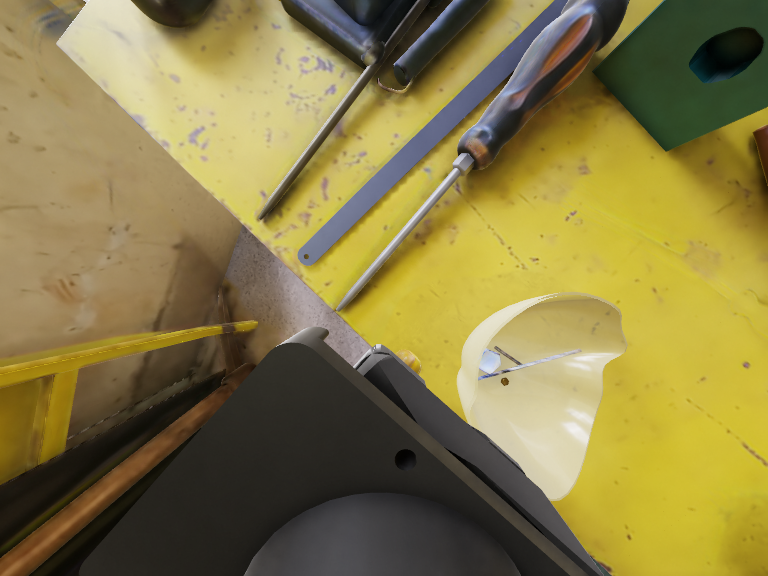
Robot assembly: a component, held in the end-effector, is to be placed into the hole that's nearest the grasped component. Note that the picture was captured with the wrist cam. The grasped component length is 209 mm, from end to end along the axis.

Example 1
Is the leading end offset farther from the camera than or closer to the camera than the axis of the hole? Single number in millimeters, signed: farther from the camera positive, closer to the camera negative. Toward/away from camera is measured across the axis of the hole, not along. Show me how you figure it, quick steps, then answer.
Leading end at (414, 355), hole at (722, 57)
Gap along the axis ≈ 216.6 mm
Pushed straight in, it lands at (697, 85)
Its miss has a component of 38.3 px farther from the camera
Scale that way ≈ 2.96 px/mm
Offset = 38.3 / 2.96 = 12.9 mm
Answer: 12.9
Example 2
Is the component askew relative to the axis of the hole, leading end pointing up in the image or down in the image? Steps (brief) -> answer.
Leading end at (414, 355)
10 mm back along its center line: (403, 367)
If it were straight, that would be at (402, 367)
The difference has a component of 1.3 px down in the image
At about 1.73 px/mm, that's 1.3 / 1.73 = 0.8 mm
Its back end leans asin(0.8 / 10) = 5° that way, so its leading end points up in the image
Answer: up
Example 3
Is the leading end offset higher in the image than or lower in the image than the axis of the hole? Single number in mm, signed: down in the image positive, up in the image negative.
1.5
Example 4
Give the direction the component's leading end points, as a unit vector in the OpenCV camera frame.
[0.66, -0.75, -0.05]
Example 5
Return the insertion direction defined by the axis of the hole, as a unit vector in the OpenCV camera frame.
[0.71, -0.70, -0.06]
